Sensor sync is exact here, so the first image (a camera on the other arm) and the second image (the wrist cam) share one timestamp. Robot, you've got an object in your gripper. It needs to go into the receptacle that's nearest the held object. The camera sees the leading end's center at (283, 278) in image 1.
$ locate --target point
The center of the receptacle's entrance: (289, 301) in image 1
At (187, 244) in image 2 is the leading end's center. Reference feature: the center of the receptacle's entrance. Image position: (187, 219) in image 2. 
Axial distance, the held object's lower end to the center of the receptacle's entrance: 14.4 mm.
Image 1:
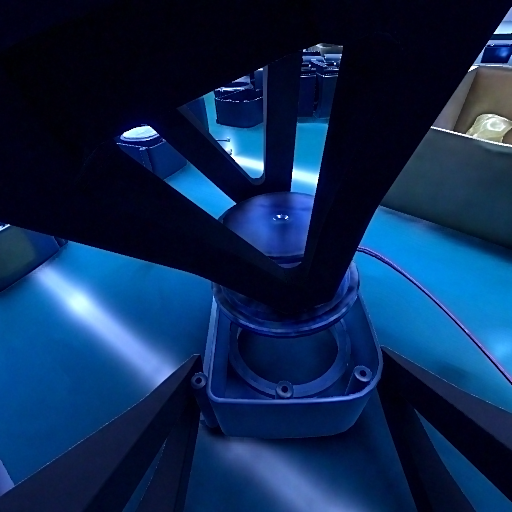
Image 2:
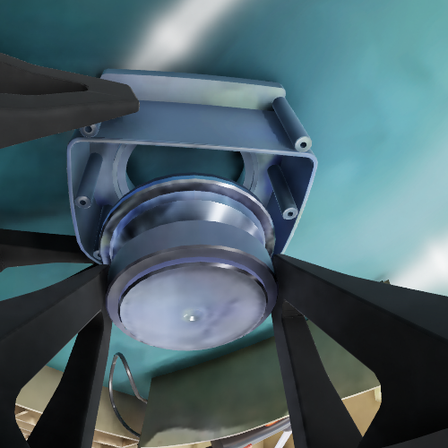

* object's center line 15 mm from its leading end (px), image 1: (282, 246)
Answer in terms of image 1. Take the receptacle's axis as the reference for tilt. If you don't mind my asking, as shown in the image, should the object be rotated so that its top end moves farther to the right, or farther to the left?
Its top end should move 3° farther to the right.
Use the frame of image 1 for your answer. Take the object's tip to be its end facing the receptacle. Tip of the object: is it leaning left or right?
Right.
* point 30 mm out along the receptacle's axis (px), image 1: (292, 243)
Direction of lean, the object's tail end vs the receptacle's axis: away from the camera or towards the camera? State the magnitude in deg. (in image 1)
1° away
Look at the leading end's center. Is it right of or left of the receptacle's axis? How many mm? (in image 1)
2.7 mm left
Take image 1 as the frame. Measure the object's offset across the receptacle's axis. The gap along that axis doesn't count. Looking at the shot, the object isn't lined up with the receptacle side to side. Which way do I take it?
Right
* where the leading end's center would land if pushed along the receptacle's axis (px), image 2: (185, 213)
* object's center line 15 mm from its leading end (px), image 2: (190, 282)
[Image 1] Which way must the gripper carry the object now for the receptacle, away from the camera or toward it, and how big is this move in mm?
Away from the camera, 1.2 mm.
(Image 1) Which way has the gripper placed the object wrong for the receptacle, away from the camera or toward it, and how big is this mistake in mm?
Toward the camera, 1.2 mm.
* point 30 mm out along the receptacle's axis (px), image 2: (191, 291)
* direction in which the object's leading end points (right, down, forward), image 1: [0.09, 0.77, 0.63]
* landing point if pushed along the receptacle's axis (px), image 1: (283, 303)
